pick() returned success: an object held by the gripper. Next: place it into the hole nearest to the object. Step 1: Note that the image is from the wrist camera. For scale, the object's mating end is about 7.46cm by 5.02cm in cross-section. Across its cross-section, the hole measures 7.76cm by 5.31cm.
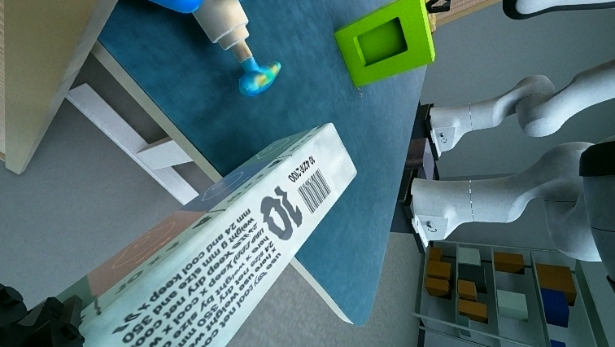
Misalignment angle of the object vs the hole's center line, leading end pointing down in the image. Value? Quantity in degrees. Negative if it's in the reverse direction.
6
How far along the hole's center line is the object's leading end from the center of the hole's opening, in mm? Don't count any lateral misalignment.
Unclear from this far: probably 255 to 302 mm. A closer look would settle it.
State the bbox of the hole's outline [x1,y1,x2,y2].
[352, 15, 408, 67]
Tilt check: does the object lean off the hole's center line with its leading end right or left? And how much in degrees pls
right, 10°
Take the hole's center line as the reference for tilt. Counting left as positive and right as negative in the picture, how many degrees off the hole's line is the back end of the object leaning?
10°
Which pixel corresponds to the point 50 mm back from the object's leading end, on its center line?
(280, 186)
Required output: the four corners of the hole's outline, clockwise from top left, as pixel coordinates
(352, 37), (399, 15), (408, 50), (363, 67)
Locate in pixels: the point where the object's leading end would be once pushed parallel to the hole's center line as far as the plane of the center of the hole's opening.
(381, 46)
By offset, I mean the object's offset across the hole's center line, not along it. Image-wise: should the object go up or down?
Up
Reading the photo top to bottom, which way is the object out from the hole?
Toward the bottom
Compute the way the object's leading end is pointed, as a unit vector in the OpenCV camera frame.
[0.55, -0.54, 0.64]
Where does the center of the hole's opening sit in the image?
(379, 44)
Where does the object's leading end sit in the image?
(314, 155)
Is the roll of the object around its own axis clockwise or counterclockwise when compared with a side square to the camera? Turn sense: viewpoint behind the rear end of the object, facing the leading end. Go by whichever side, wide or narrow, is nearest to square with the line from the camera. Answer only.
clockwise
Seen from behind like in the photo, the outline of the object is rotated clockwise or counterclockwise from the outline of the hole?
counterclockwise
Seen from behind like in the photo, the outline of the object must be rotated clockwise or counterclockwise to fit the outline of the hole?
clockwise
